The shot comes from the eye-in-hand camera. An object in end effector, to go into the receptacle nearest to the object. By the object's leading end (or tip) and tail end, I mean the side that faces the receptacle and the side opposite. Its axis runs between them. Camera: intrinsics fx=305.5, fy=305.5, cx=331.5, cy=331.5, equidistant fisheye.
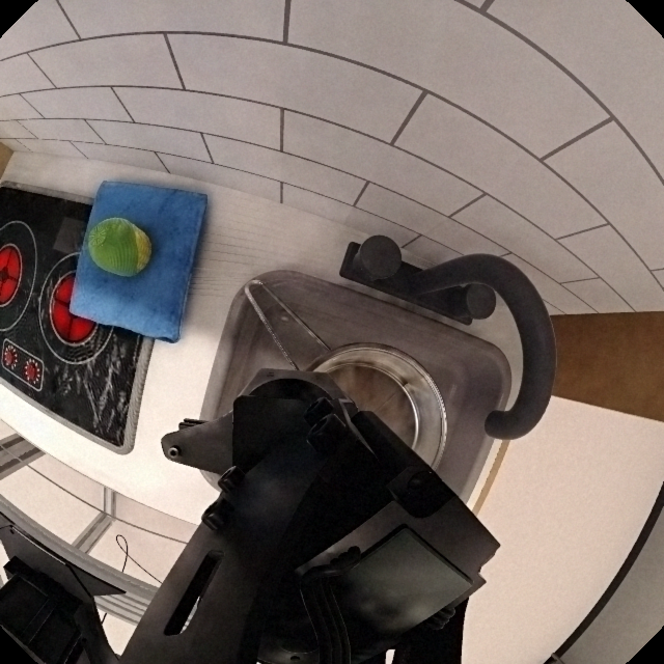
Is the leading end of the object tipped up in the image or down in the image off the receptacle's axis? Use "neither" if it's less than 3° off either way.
down
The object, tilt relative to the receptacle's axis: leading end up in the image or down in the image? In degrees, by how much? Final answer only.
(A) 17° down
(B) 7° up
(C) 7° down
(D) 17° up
A
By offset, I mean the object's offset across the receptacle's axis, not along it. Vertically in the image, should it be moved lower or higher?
Lower
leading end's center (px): (357, 427)
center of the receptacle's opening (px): (371, 425)
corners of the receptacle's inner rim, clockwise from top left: (256, 269), (513, 362), (450, 525), (197, 478)
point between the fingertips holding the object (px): (288, 416)
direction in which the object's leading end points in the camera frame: [-0.17, 0.28, 0.95]
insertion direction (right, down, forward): [-0.15, -0.01, 0.99]
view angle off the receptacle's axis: 25°
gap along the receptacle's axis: 29 mm
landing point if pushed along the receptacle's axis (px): (348, 415)
